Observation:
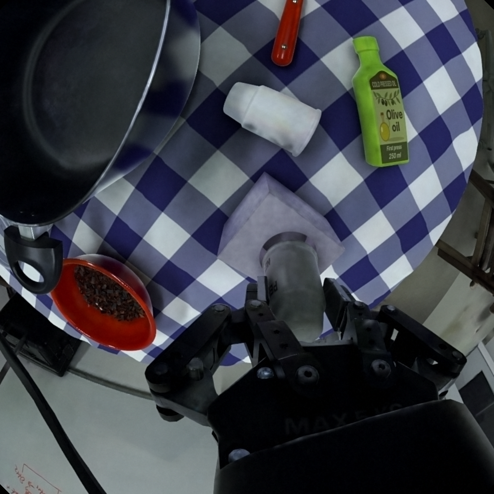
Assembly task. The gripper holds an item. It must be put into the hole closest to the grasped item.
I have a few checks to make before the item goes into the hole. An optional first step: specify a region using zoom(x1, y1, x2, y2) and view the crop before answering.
zoom(220, 220, 370, 370)
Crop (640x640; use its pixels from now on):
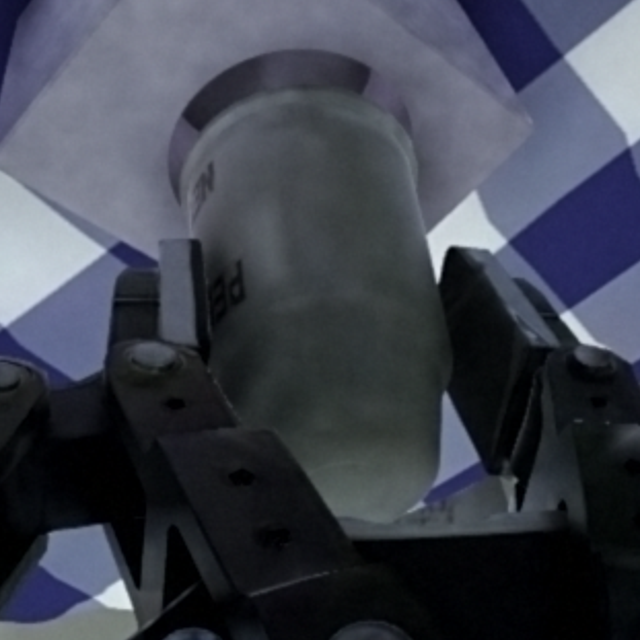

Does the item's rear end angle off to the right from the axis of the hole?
no

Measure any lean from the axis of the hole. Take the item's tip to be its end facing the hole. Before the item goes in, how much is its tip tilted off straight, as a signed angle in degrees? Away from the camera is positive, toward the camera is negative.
-2°

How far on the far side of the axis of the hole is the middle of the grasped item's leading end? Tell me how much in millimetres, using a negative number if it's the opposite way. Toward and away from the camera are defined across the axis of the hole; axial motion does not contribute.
4.4

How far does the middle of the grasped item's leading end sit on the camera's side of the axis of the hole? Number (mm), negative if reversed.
-4.4

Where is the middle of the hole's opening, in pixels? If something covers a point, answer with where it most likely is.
[292, 159]

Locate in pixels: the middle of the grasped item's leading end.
[298, 183]

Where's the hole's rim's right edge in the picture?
[412, 130]

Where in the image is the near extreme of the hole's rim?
[266, 52]

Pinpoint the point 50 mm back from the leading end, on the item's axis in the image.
[327, 383]

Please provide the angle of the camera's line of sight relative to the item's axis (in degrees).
39°

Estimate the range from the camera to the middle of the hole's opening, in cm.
19.3 cm

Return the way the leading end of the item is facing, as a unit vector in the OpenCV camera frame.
[0.05, -0.56, 0.82]

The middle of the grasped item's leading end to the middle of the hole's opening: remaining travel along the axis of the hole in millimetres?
1.9 mm

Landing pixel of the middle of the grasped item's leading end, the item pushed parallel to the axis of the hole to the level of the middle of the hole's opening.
[297, 177]

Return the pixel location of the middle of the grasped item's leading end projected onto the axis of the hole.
[293, 165]
